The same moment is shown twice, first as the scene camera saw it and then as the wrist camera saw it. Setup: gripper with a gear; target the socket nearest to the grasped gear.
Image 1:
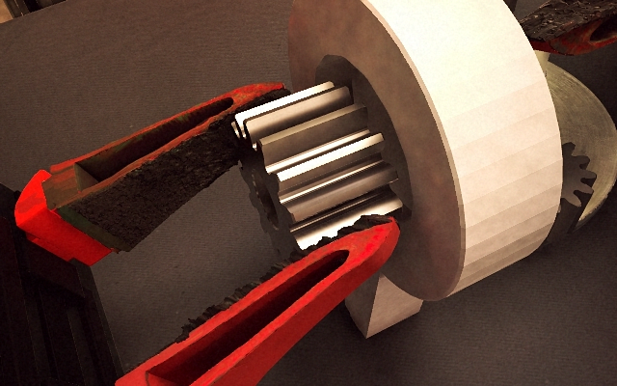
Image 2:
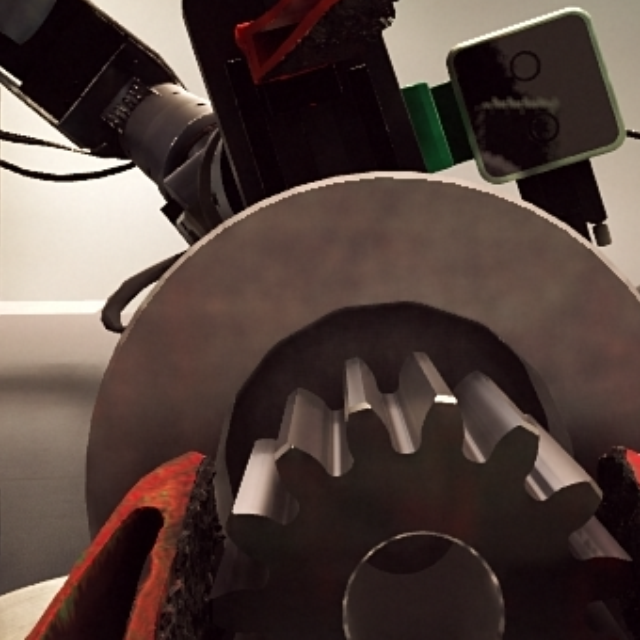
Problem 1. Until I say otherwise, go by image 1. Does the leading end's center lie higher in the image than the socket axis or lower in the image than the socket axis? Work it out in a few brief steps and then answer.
Leading end at (357, 162), socket at (358, 148)
Gap along the axis ≈ 0.8 mm
Pushed straight in, it lands at (359, 161)
Its miss has a component of 12.3 px down in the image
Scale that way ≈ 4.01 px/mm
Offset = 12.3 / 4.01 = 3.1 mm
=> Lower

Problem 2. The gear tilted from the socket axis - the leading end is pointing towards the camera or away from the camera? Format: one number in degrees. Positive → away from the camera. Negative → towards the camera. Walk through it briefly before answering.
If it were straight, the gear would be seen about 70° from end-on
It's seen about 69° from end-on
Its rear end leans 70 - 69 = 1° towards the camera, so its leading end points away from the camera
=> 1

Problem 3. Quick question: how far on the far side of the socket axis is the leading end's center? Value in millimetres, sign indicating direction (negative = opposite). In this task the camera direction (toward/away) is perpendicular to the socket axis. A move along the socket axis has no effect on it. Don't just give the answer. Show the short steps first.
Image 1: leading end at (357, 162), socket at (358, 148)
Image 2: leading end at (400, 513), socket at (393, 482)
Let g be the gap along the axis, d the offset away from image 1's camera, and s the offset downward in image 1
s ≈ 3.1 mm
In image 1 it looks 1.5 mm out along the axis: 0.93 g + 0.36 d = 1.5
In image 2 it looks 0.0 mm across the axis (right is positive): -0.78 d + 0.62 s = 0.0
Solving: g = 0.7 mm, d = 2.5 mm
=> 2.5
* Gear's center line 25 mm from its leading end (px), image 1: (266, 199)
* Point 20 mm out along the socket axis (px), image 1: (285, 178)
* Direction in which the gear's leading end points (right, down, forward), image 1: [0.89, -0.37, 0.26]
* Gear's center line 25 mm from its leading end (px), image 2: (423, 612)
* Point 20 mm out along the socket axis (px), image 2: (408, 550)
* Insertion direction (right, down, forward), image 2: [0.02, 0.02, 1.00]
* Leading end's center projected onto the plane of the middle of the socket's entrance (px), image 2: (400, 511)
